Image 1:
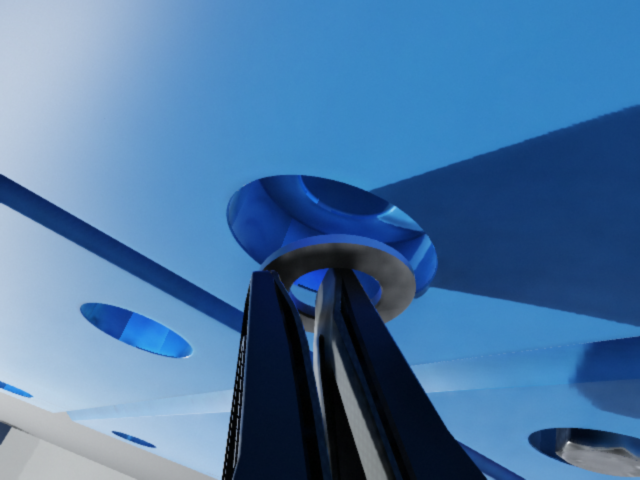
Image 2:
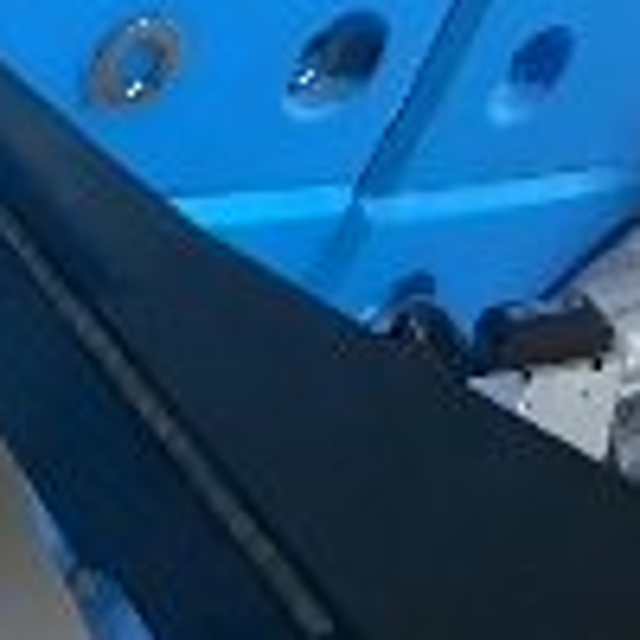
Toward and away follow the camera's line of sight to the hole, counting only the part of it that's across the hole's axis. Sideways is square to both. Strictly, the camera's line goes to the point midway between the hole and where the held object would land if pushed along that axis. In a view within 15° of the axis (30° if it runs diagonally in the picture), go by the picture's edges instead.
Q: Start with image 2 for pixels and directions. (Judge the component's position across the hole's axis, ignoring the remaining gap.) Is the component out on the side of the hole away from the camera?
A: No
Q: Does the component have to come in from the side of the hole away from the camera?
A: No
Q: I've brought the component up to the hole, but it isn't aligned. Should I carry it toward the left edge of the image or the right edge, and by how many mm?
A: The right edge, 1.2 mm
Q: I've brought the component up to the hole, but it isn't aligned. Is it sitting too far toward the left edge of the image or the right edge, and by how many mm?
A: The left edge, 1.2 mm
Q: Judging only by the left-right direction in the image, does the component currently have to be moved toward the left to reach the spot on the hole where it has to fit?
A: No
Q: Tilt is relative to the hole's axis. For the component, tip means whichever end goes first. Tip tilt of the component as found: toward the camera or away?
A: As found, the tip is tilted 1.9° toward the camera.
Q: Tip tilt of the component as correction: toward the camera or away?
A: As correction, the tip should be tilted 1.9° away from the camera.
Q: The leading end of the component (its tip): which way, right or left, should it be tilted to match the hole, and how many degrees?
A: Left, 17.7°
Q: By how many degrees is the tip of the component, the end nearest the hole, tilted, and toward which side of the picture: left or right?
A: 17.7° to the right
